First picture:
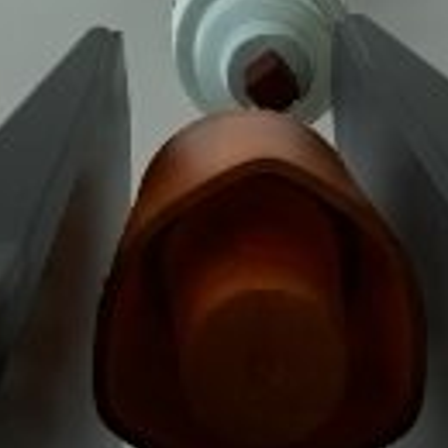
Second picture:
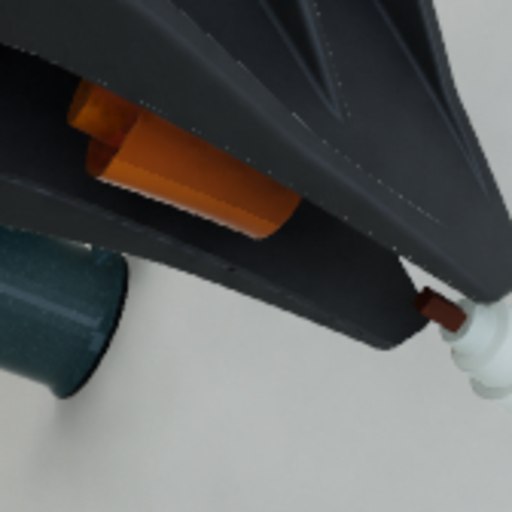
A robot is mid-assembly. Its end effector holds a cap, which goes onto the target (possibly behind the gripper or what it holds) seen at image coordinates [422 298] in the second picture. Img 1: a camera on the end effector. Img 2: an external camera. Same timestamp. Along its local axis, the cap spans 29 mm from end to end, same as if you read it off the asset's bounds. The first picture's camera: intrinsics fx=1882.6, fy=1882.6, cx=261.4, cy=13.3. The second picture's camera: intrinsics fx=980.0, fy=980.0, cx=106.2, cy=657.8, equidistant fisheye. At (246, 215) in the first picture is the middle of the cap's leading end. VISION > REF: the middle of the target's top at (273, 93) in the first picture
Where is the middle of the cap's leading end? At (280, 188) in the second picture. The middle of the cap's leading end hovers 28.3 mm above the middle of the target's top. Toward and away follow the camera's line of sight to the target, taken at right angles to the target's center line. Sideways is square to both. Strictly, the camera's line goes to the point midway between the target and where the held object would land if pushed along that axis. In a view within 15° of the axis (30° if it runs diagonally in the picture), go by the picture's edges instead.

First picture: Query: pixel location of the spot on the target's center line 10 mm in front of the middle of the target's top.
(278, 122)
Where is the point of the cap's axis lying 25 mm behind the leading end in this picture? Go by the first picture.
(260, 344)
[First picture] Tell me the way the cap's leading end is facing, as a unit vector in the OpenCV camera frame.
[-0.04, -0.18, 0.98]
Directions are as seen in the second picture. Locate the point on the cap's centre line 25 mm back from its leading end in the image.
(110, 102)
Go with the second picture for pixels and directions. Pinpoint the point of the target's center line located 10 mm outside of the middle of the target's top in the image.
(370, 268)
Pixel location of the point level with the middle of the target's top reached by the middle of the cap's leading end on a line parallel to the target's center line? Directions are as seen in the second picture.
(438, 280)
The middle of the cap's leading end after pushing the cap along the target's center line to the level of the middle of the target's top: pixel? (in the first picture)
(236, 118)
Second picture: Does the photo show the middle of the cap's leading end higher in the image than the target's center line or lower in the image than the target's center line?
higher
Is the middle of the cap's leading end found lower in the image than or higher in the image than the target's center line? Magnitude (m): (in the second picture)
higher, 0.004 m
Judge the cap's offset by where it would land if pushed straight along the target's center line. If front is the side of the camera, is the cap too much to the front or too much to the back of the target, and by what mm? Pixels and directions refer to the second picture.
Too much to the front, 1 mm.
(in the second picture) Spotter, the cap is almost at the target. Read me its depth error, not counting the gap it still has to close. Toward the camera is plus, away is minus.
+1 mm
